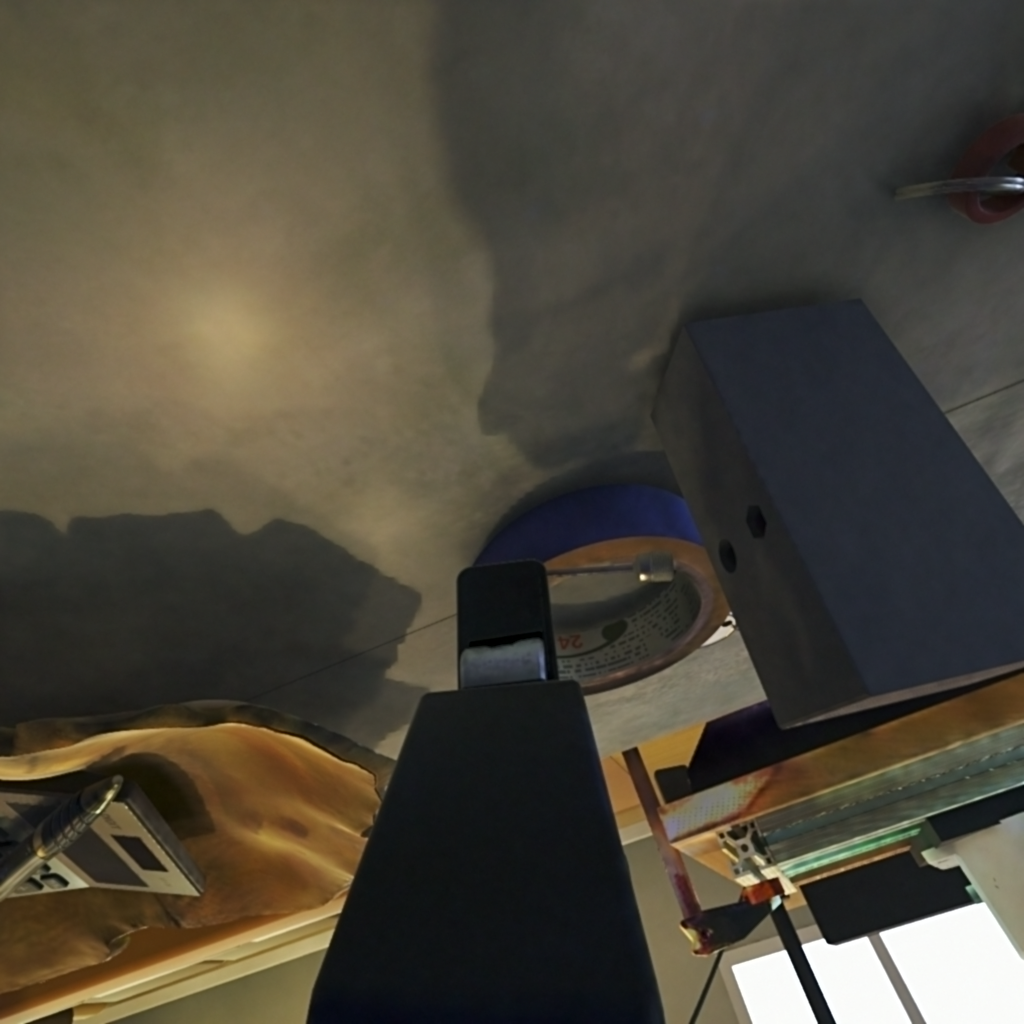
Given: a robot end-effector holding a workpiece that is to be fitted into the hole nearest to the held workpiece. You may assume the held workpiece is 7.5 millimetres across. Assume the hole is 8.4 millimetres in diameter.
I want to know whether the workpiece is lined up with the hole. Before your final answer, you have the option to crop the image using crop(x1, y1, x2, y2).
crop(570, 450, 800, 680)
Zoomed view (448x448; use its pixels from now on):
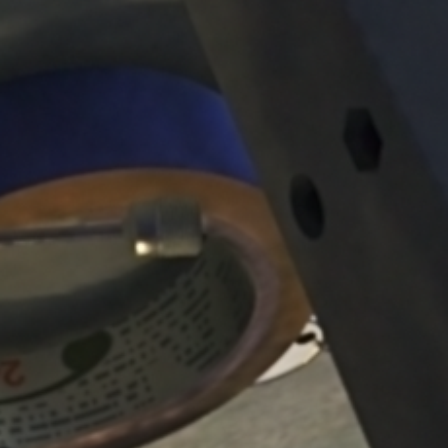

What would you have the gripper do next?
Tilt the workpiece's tail end 7° toward the bottom of the picture and 11° nearer to the camera, pivoting on its leading end. Move the workpiece 5.3 mm nearer to the camera. Then guide it straight in.

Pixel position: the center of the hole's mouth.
(306, 206)

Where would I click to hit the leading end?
(197, 225)

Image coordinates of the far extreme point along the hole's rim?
(291, 209)

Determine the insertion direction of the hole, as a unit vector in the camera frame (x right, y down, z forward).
[0.98, -0.17, 0.12]

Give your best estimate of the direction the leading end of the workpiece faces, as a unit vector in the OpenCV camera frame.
[0.99, -0.08, -0.09]

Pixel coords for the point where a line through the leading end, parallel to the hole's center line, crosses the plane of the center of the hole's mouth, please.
(286, 207)
